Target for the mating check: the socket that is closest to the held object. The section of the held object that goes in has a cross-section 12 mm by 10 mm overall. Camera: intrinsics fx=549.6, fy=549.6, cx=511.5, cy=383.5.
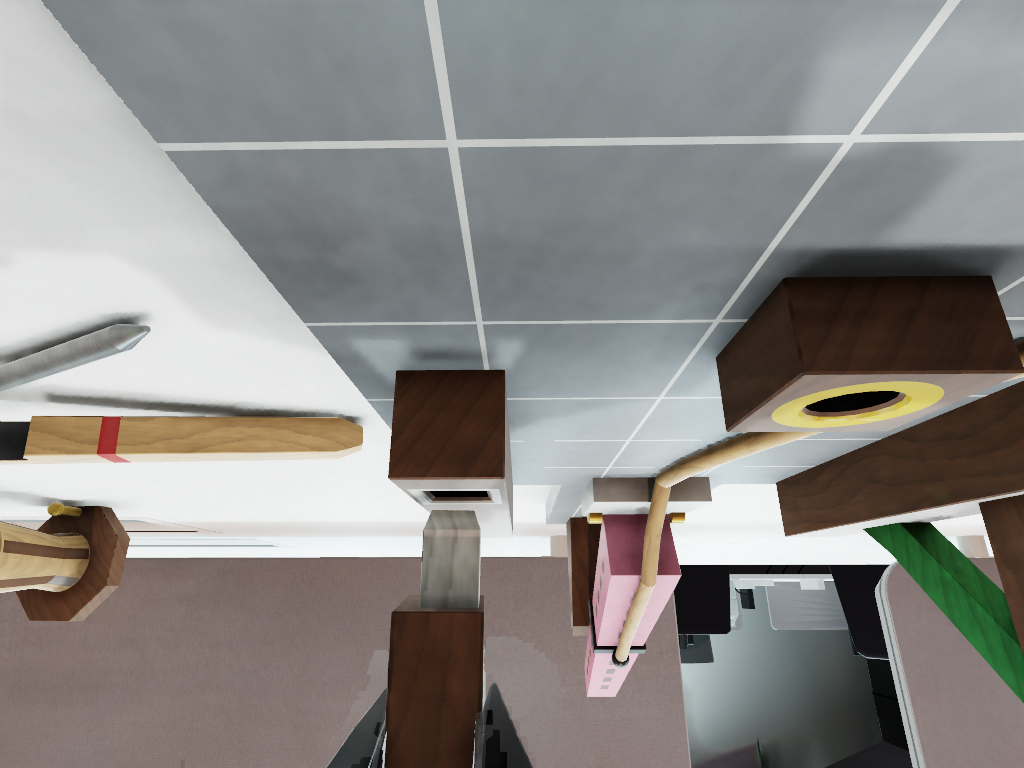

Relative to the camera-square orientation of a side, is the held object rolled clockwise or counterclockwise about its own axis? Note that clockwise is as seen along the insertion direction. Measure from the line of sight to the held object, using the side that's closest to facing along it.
Counterclockwise
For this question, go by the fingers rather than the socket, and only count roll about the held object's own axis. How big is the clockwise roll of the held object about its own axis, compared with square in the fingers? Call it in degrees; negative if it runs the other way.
1
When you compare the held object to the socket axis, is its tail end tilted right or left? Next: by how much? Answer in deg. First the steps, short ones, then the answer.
Leading end at (454, 510)
30 mm back along its center line: (448, 688)
If it were straight, that would be at (448, 693)
The difference has a component of 0.4 px left
At about 5.93 px/mm, that's 0.4 / 5.93 = 0.1 mm
Its tail end leans asin(0.1 / 30) = 0° that way
Final answer: 0°
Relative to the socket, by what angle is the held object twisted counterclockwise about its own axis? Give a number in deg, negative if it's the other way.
-3
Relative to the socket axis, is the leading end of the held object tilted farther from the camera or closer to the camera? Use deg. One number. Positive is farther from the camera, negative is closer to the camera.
-7
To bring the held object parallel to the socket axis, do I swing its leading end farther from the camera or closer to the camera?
Farther
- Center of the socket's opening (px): (458, 497)
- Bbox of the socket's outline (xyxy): [421, 491, 491, 502]
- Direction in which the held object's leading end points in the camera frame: [0.01, -0.97, 0.24]
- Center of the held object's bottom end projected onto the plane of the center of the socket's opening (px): (454, 498)
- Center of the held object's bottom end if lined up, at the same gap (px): (458, 509)
